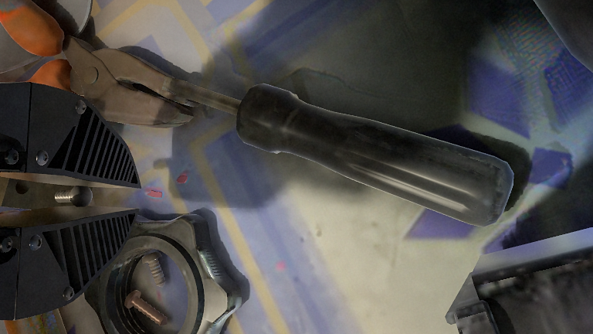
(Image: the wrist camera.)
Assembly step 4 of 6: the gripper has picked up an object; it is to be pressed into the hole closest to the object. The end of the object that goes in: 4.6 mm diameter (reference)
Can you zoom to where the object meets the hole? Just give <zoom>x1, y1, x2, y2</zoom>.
<zoom>0, 130, 130, 260</zoom>
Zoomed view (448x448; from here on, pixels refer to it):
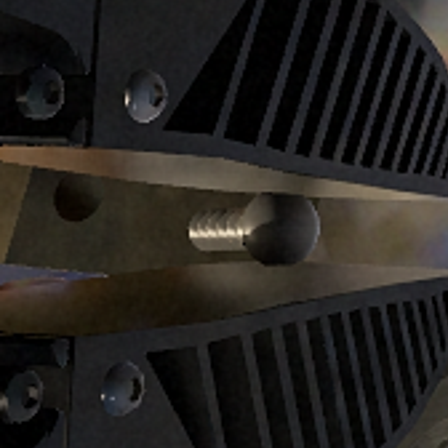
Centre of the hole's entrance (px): (79,195)
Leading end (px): (196,230)
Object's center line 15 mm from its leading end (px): (287,227)
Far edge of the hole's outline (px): (101,202)
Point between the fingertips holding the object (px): (359,231)
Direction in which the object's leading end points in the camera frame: [-0.86, 0.05, 0.51]
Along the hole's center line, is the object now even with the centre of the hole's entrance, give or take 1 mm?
No
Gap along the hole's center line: 19.2 mm
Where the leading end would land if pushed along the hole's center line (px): (73,191)
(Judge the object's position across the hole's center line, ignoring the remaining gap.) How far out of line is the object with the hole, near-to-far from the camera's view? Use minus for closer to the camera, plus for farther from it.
-0.9 mm
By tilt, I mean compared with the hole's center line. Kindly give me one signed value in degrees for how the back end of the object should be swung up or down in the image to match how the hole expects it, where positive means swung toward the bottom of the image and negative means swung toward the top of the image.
+11°
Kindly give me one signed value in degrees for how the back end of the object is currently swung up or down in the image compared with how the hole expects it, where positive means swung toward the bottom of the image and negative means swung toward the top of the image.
-11°
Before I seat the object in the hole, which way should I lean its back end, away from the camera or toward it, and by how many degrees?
Away from the camera, by 12 degrees.
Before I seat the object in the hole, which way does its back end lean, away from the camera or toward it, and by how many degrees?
Toward the camera, by 12 degrees.
